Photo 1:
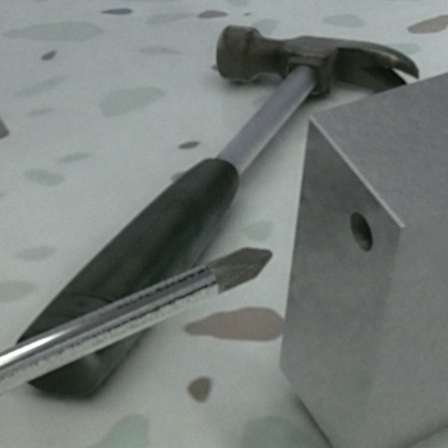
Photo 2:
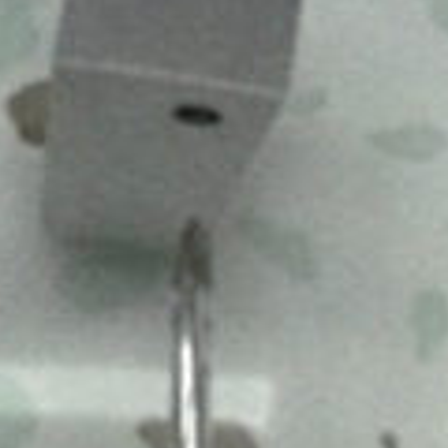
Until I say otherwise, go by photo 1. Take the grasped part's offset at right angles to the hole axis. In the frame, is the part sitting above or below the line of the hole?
Above
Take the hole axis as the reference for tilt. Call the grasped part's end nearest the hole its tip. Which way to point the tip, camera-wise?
Toward the camera.
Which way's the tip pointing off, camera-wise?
Away from the camera.
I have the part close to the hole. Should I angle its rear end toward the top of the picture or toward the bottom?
Top
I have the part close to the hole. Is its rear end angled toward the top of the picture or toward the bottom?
Bottom
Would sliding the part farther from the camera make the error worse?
No
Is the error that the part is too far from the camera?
No
